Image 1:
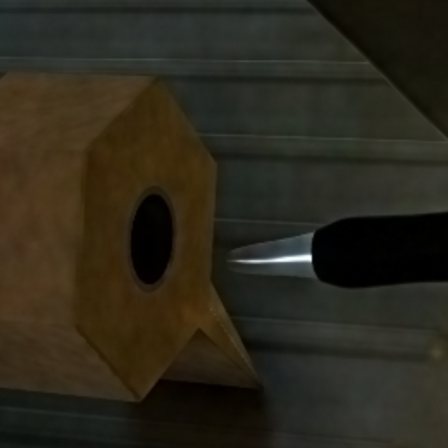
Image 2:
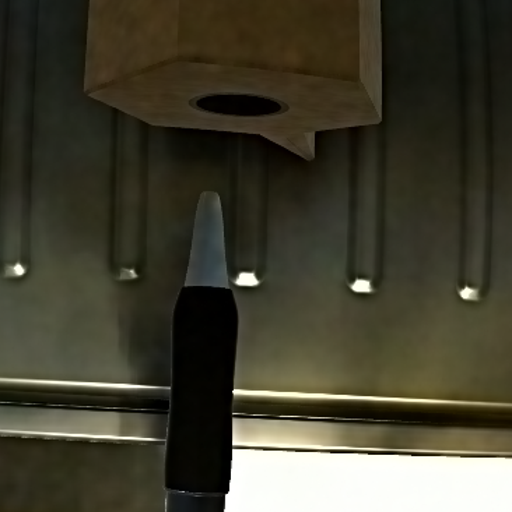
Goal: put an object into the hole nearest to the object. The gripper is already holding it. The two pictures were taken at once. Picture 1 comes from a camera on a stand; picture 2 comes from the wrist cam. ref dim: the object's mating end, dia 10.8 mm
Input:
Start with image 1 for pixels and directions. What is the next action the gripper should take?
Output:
Swing the object's back end 7° down in the image and 4° away from the camera, pivoting on its leading end. Move the object 2.5 mm up in the image and 3.3 mm away from the camera. Then guide it straight in.
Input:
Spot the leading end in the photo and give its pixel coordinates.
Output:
[229, 260]
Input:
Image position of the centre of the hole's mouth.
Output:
[152, 239]
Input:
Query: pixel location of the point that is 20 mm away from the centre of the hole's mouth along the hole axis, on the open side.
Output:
[268, 246]
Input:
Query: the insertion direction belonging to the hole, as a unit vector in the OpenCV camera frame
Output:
[-0.91, -0.04, 0.41]
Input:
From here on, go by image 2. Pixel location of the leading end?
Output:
[209, 193]
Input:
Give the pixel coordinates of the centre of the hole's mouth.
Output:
[238, 105]
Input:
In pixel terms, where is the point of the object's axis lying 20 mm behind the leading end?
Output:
[205, 313]
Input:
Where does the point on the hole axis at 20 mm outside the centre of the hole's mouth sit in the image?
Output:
[233, 223]
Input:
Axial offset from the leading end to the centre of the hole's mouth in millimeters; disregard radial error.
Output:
15.2 mm
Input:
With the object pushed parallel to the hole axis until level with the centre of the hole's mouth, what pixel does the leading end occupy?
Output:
[213, 103]
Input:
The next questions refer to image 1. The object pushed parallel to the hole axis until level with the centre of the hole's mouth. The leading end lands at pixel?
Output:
[141, 254]
